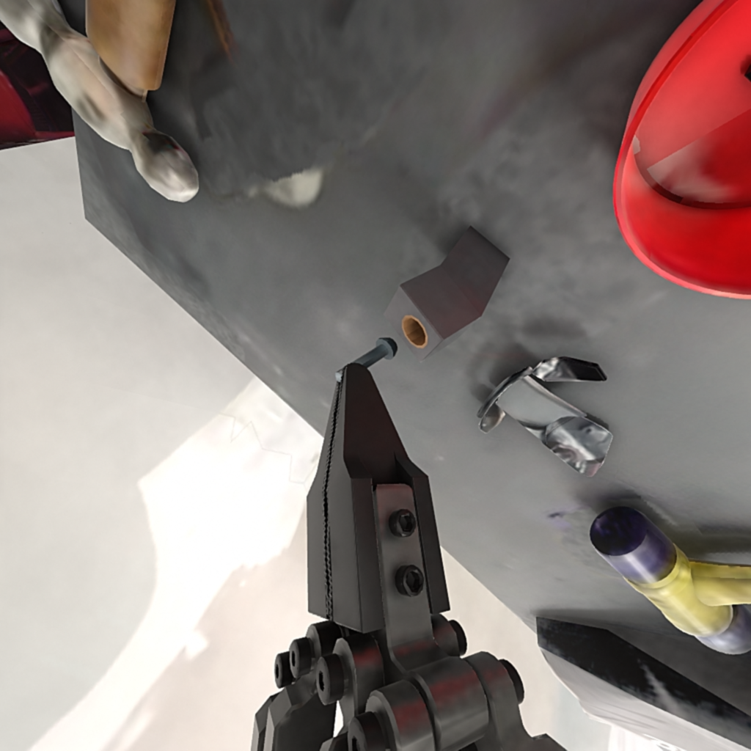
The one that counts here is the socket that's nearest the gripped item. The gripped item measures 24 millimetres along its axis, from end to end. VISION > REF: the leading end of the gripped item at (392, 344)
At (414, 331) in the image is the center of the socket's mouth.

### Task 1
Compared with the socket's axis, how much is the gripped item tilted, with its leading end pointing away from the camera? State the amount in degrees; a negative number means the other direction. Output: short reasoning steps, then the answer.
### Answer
If it were straight, the gripped item would be seen about 59° from end-on
It's seen about 52° from end-on
Its tail end leans 59 - 52 = 7° towards the camera, so its leading end points away from the camera
Answer: 7

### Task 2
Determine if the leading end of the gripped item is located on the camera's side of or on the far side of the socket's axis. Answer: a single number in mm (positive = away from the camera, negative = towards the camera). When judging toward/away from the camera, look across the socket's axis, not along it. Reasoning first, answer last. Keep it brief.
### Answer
Leading end at (392, 344), socket at (414, 331)
Gap along the axis ≈ 6.0 mm
Pushed straight in, it lands at (406, 336)
Its miss has a component of 9.4 px away from the camera
Scale that way ≈ 1.78 px/mm
Offset = 9.4 / 1.78 = 5.3 mm
Answer: 5.3
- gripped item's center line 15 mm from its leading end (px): (358, 366)
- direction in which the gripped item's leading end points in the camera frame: [0.69, -0.48, 0.54]
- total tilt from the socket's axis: 7°
